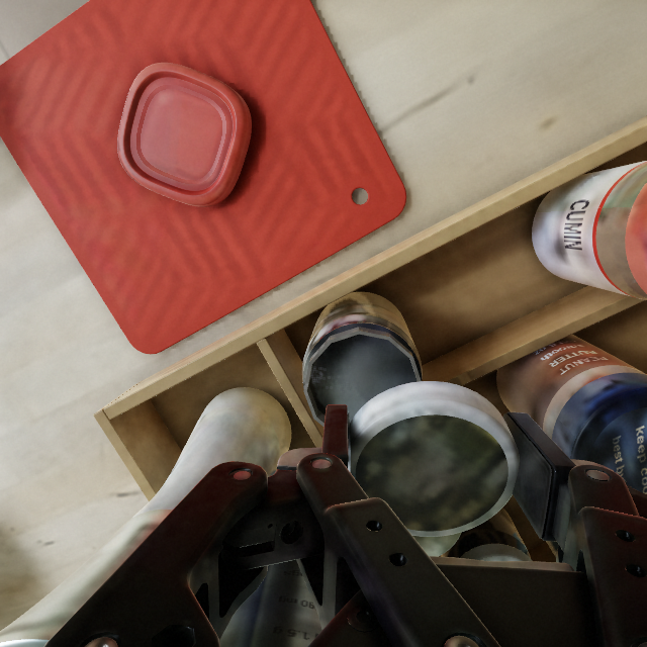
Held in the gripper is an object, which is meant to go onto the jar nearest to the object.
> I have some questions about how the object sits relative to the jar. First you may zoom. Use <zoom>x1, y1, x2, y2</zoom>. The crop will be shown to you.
<zoom>190, 290, 540, 640</zoom>
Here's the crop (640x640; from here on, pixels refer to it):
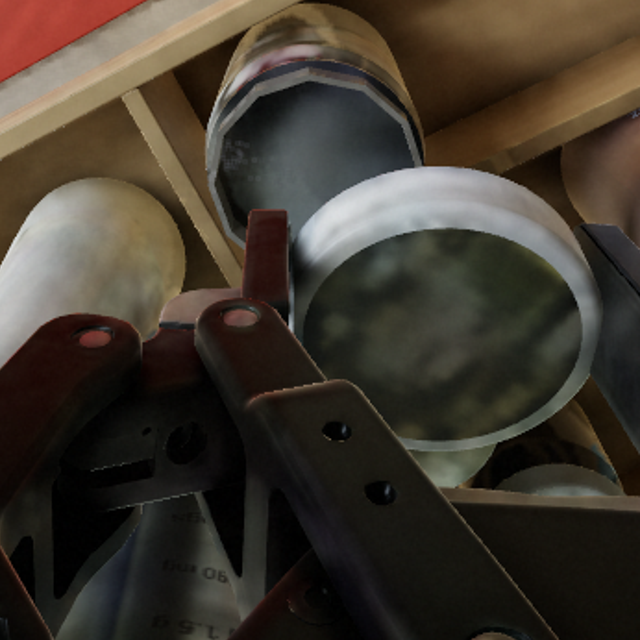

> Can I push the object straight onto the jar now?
Not yet. Swing the object's rear end 3° right and 14° towards the camera, pivoting on its leading end. Move the object 18.8 mm left and 10.3 mm towards the camera. Then push it straight on.
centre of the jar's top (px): (315, 180)
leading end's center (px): (430, 293)
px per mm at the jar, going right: 4.4
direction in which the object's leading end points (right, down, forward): [0.07, -0.43, 0.90]
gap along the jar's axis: 40.8 mm
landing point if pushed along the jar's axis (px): (405, 210)
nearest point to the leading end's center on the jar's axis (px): (317, 255)
